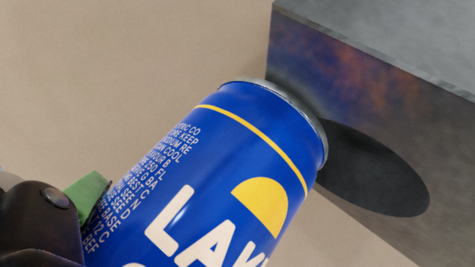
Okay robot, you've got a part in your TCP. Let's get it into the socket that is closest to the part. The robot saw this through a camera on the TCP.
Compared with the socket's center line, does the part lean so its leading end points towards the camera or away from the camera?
Away
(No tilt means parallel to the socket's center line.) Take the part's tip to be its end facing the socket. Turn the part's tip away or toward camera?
toward
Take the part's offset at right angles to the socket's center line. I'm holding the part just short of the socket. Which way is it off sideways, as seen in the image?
Left.
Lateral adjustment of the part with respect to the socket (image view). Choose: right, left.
Right
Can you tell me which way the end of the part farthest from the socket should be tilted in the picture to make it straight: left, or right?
Left
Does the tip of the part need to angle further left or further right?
Further right
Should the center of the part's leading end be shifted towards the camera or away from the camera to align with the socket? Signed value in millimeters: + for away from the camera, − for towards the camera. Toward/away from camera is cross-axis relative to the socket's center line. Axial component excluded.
1
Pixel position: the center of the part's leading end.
(269, 124)
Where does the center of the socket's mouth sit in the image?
(339, 168)
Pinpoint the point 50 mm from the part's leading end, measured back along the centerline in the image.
(187, 227)
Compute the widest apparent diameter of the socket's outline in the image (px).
167 px
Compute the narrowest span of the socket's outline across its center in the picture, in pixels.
68 px
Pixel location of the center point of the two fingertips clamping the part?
(143, 248)
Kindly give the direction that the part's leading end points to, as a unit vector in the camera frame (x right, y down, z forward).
[0.60, -0.70, 0.38]
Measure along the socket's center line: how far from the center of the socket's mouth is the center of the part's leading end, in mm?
2 mm
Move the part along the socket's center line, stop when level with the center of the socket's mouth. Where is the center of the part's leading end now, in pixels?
(272, 121)
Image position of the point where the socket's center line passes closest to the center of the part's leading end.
(336, 172)
